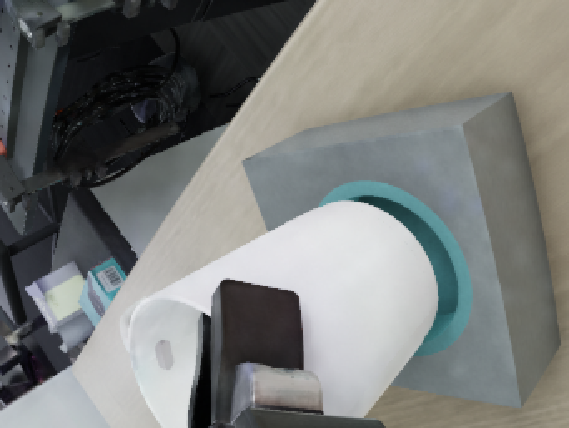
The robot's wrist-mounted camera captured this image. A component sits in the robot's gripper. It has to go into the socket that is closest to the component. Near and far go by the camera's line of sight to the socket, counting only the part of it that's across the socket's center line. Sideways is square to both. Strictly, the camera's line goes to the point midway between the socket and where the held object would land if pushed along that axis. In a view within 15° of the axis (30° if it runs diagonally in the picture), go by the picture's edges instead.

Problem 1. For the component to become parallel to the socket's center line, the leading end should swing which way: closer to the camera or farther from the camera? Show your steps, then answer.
Leading end at (363, 280)
30 mm back along its center line: (317, 319)
If it were straight, that would be at (313, 321)
The difference has a component of 4.4 px closer to the camera
At about 1.68 px/mm, that's 4.4 / 1.68 = 2.6 mm
Its rear end leans asin(2.6 / 30) = 5° that way, so its leading end points farther from the camera
Final answer: closer
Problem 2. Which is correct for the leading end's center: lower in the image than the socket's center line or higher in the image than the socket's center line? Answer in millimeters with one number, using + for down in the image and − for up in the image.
-3.8
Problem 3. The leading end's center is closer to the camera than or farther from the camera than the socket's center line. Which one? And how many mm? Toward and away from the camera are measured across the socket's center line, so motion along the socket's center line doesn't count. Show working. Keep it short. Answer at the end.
Leading end at (363, 280), socket at (385, 273)
Gap along the axis ≈ 19.0 mm
Pushed straight in, it lands at (390, 257)
Its miss has a component of 13.8 px closer to the camera
Scale that way ≈ 1.72 px/mm
Offset = 13.8 / 1.72 = 8.0 mm
Final answer: 8.0 mm closer
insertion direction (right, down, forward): [0.68, -0.45, 0.58]
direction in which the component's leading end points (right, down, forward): [0.63, -0.43, 0.65]
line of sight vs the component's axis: 43°
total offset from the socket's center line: 8.9 mm
